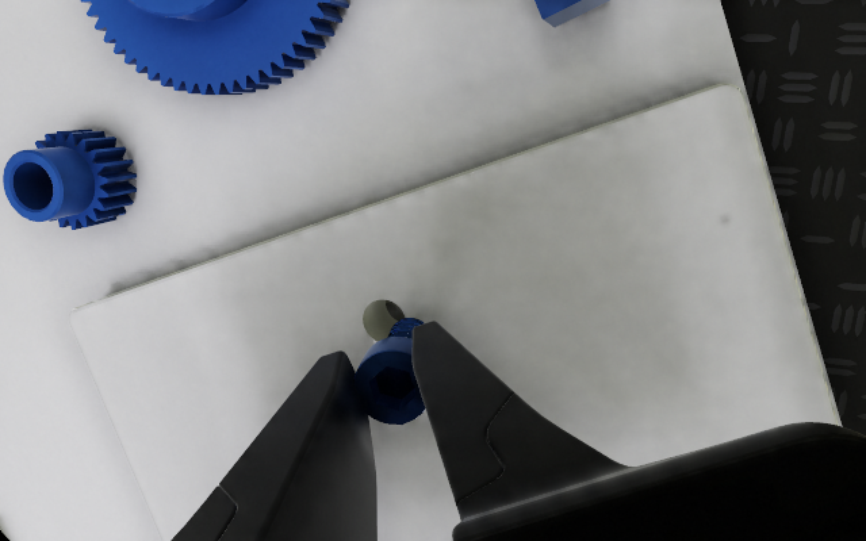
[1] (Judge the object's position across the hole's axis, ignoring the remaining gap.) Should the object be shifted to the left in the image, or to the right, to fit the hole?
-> It should be shifted to the left.
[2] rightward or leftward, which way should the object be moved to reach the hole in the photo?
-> leftward
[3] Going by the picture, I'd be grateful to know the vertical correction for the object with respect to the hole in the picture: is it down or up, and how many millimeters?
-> Up, 2.0 mm
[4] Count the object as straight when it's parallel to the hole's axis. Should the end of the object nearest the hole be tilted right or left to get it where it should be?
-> right
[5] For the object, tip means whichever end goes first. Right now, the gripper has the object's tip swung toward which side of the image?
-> Left
